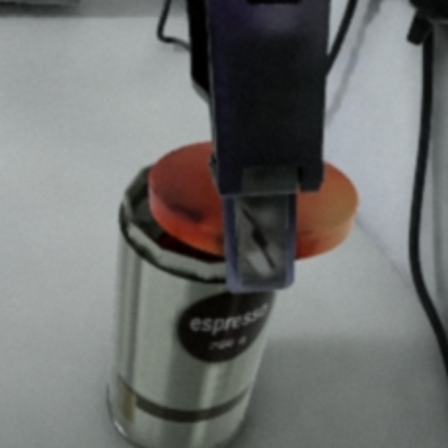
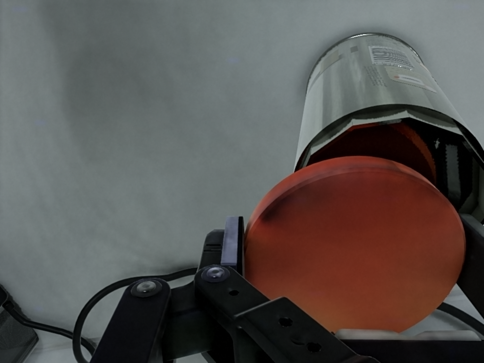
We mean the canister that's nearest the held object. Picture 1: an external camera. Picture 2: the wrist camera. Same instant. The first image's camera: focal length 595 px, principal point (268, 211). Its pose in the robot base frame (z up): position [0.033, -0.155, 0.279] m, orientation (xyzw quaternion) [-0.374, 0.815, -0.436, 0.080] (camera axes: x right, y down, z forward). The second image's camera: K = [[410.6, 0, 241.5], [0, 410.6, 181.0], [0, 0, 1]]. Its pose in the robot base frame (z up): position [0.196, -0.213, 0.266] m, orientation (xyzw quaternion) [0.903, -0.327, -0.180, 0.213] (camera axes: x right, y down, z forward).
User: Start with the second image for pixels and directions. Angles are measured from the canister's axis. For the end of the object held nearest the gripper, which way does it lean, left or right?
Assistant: right
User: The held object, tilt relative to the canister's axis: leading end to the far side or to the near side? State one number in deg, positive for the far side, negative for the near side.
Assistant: 1
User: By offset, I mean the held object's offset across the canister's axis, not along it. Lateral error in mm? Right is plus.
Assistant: -16.8 mm
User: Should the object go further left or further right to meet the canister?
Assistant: right
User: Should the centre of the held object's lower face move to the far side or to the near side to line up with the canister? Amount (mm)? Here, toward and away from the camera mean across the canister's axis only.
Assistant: near side, 9.7 mm
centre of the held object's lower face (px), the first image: (252, 205)
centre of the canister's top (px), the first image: (212, 203)
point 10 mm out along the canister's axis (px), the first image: (216, 183)
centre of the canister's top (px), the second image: (388, 205)
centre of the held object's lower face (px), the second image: (345, 250)
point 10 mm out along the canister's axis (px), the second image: (391, 221)
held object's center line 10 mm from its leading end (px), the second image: (351, 267)
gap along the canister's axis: 12.2 mm
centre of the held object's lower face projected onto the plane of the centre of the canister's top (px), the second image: (344, 230)
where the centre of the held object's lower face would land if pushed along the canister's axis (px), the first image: (246, 229)
